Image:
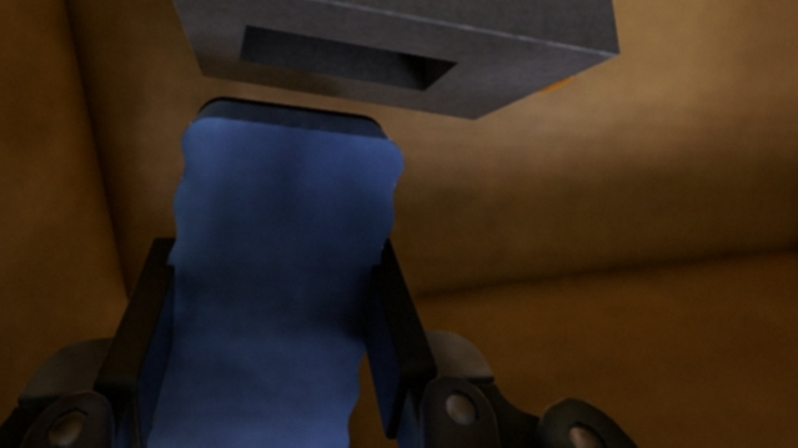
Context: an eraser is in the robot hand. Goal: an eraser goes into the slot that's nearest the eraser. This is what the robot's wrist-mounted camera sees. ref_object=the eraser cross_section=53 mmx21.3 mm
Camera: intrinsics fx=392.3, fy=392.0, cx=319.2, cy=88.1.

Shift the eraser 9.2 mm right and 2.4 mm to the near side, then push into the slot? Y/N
No. Swing the eraser's rear end 28 degrees to the near side, pivoting on its leading end. Then make that move, and slide it straight in.
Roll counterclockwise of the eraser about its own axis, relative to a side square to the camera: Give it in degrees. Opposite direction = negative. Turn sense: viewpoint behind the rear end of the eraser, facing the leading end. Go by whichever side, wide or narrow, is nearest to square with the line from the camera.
-5
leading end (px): (298, 114)
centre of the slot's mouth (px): (341, 61)
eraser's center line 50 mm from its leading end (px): (271, 293)
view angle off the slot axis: 66 degrees
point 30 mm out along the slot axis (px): (328, 179)
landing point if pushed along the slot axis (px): (306, 60)
